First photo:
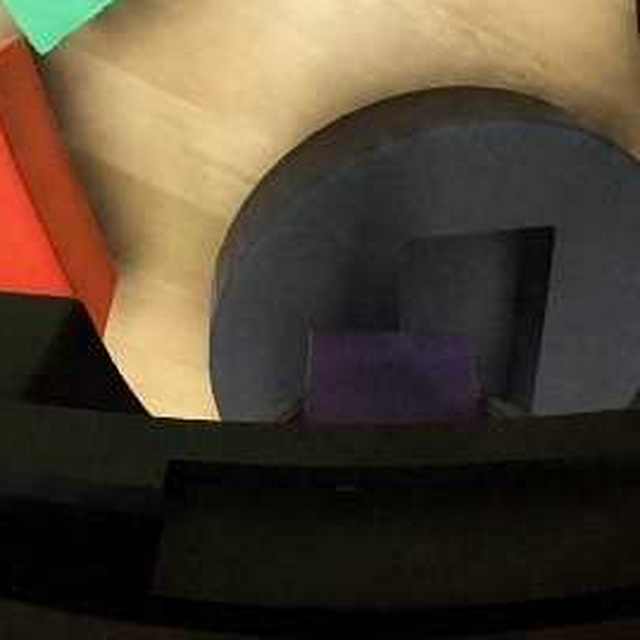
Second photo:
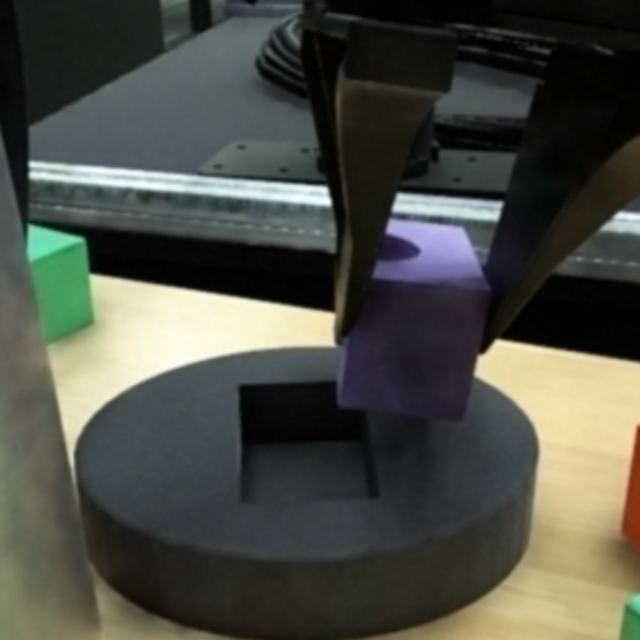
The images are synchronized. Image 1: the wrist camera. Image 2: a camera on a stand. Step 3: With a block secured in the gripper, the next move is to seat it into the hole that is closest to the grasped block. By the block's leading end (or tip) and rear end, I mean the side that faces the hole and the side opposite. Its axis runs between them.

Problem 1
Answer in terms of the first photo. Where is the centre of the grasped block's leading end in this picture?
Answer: (380, 438)
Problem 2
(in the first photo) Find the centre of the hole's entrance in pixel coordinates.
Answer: (471, 359)
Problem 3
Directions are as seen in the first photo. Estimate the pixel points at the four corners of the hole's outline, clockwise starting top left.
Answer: (402, 238), (556, 224), (525, 450), (395, 470)
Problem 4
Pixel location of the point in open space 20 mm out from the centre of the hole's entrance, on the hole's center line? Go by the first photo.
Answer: (494, 403)
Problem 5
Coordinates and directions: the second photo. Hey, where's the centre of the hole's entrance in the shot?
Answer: (303, 436)
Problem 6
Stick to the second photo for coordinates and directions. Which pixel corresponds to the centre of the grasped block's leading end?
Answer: (393, 372)
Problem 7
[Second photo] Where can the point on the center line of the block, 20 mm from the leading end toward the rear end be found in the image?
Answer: (405, 307)
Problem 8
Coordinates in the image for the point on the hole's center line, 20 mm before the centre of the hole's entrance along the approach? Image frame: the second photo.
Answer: (302, 375)
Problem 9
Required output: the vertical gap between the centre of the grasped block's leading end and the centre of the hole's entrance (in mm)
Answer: 14.6 mm
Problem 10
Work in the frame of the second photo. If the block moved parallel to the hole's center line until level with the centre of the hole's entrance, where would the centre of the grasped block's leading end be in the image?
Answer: (392, 416)
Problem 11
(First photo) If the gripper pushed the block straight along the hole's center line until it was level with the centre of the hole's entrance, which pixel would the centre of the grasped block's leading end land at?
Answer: (370, 403)
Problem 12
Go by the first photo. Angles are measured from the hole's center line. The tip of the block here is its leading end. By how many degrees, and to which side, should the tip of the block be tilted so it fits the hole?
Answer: 10° to the left
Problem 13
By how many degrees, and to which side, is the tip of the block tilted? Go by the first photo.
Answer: 10° to the right
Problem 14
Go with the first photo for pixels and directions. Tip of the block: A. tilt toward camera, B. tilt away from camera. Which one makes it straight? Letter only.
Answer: B
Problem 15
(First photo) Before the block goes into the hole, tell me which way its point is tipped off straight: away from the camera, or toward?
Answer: Toward
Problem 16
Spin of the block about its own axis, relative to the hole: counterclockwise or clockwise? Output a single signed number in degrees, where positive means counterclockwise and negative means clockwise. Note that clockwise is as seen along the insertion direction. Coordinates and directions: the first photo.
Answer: -2
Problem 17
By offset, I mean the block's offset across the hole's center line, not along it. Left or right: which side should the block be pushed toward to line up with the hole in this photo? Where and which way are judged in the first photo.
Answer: right
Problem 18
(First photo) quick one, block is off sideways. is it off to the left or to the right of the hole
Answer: to the left
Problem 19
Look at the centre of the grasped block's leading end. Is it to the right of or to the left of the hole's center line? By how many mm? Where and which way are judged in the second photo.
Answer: right, 27.3 mm
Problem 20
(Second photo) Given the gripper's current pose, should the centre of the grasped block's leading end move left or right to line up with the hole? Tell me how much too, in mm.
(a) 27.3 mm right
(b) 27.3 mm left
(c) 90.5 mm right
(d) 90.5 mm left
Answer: b
